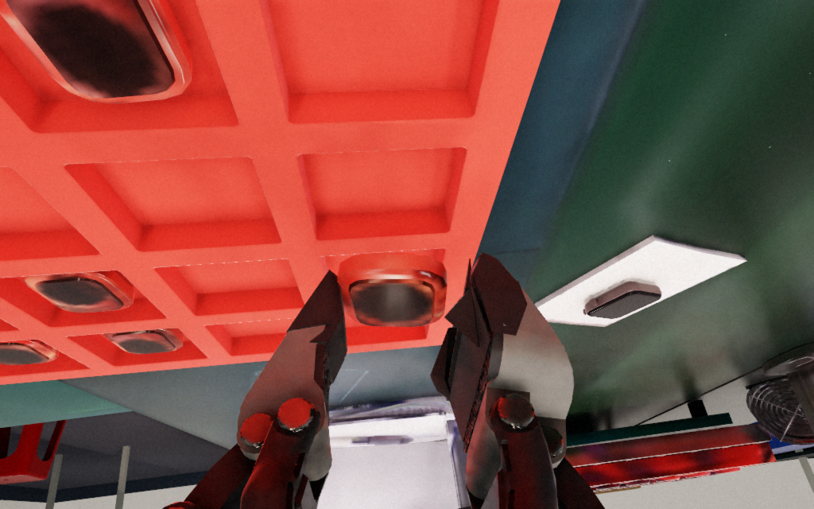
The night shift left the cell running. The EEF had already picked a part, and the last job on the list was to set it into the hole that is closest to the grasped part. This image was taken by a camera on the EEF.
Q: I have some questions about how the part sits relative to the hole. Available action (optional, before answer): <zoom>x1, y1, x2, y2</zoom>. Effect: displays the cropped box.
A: <zoom>250, 60, 570, 380</zoom>
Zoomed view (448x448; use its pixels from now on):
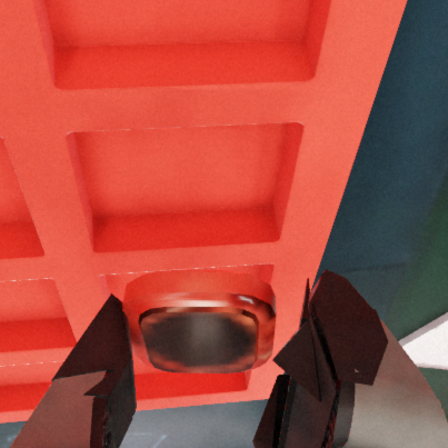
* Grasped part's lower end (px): (201, 307)
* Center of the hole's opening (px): (187, 195)
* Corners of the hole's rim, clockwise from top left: (65, 133), (311, 121), (278, 242), (88, 255)
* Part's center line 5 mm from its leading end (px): (201, 326)
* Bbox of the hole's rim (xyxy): [65, 121, 311, 255]
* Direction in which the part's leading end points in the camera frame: [0.02, -0.86, 0.51]
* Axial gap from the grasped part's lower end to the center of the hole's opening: 30.0 mm
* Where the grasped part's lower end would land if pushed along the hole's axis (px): (188, 197)

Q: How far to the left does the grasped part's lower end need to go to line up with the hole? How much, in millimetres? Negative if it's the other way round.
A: 0.3

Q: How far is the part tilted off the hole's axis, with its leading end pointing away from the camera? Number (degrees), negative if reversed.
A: 3

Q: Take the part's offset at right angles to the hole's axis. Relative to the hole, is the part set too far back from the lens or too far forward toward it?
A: Too far back from the lens, 0.8 mm.

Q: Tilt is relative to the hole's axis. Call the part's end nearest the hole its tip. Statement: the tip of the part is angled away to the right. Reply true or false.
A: true

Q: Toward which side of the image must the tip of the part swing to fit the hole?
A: Left
